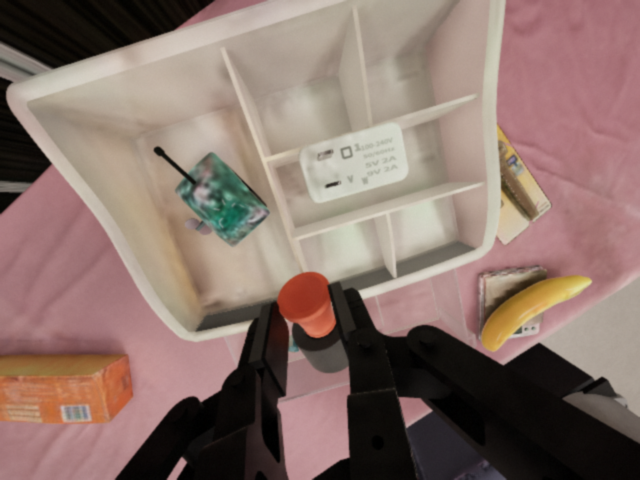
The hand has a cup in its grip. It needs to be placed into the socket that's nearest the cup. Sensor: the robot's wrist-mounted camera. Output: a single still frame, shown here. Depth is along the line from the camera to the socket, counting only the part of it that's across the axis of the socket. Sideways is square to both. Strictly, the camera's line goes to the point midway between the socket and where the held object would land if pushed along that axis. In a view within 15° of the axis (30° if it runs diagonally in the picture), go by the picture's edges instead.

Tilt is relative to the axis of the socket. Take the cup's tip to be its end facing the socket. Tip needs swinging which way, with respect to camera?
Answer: Toward the camera.

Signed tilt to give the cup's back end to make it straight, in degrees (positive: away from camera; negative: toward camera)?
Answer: +6.8°

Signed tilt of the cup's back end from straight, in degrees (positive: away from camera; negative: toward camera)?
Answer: -6.8°

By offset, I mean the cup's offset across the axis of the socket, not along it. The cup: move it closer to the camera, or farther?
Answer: Farther

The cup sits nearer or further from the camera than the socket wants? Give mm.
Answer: Nearer, 16.9 mm.
